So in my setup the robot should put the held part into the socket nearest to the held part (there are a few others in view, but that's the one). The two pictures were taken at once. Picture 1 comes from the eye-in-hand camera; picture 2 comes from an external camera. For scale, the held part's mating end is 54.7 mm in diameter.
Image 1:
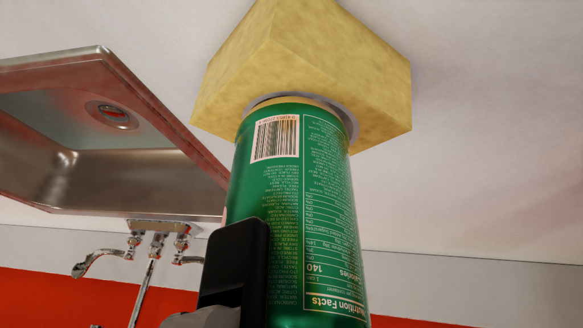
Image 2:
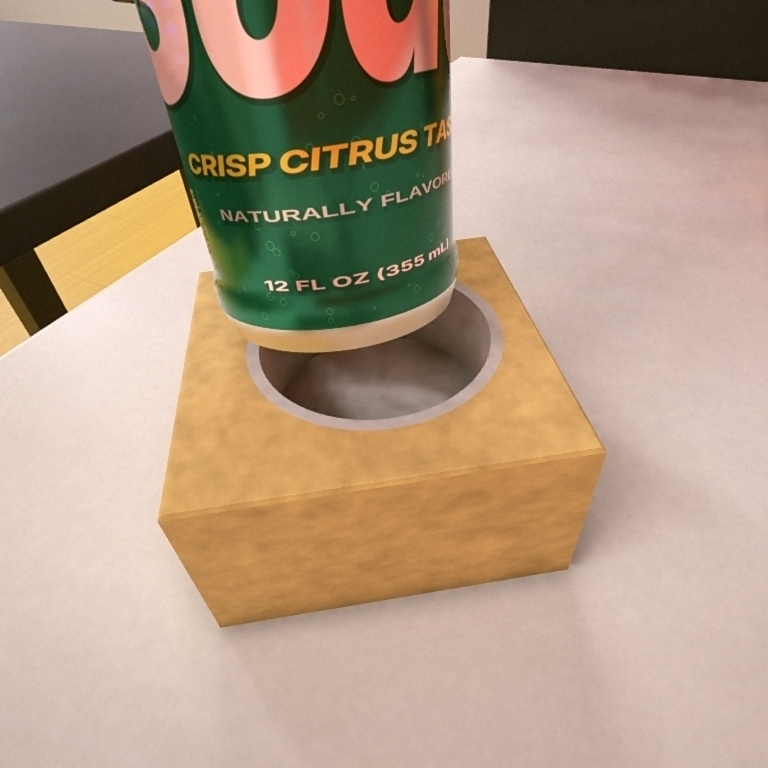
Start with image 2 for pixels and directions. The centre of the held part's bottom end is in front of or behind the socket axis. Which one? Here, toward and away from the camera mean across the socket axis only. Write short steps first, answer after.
Image 2: leading end at (342, 301), socket at (374, 335)
Image 1: leading end at (292, 134), socket at (300, 128)
Let g be the gap along the axis, d the offset away from image 2's camera, and s the offset to the right in image 2
s ≈ -6.6 mm
In image 2 it looks 8.6 mm out along the axis: 0.78 g + 0.62 d + 0.02 s = 8.6
In image 1 it looks 3.5 mm out along the axis: 0.85 g - 0.43 d + 0.31 s = 3.5
Solving: g = 8.3 mm, d = 3.6 mm
Answer: Behind
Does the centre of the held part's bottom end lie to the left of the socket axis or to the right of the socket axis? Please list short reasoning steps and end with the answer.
Leading end at (342, 301), socket at (374, 335)
Gap along the axis ≈ 8.4 mm
Pushed straight in, it lands at (346, 329)
Its miss has a component of 27.1 px to the left
Scale that way ≈ 4.11 px/mm
Offset = 27.1 / 4.11 = 6.6 mm
Answer: Left
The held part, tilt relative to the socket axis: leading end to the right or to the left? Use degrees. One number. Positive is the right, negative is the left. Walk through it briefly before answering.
Leading end at (342, 301)
50 mm back along its center line: (304, 56)
If it were straight, that would be at (312, 64)
The difference has a component of 8.5 px to the left
At about 5.52 px/mm, that's 8.5 / 5.52 = 1.5 mm
Its rear end leans asin(1.5 / 50) = 2° that way, so its leading end points to the right
Answer: 2
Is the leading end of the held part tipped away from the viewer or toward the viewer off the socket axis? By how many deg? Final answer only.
Toward, 12°
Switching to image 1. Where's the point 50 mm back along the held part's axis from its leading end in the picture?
(289, 227)
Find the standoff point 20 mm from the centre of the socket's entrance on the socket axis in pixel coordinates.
(295, 162)
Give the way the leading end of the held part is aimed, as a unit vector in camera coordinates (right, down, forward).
[0.03, -0.80, 0.60]
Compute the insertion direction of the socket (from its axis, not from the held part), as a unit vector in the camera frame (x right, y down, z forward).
[0.13, -0.89, 0.44]
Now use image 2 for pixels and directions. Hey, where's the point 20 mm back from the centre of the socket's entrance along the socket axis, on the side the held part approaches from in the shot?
(367, 263)
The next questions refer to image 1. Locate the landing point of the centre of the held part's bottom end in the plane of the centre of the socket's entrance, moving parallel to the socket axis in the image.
(294, 120)
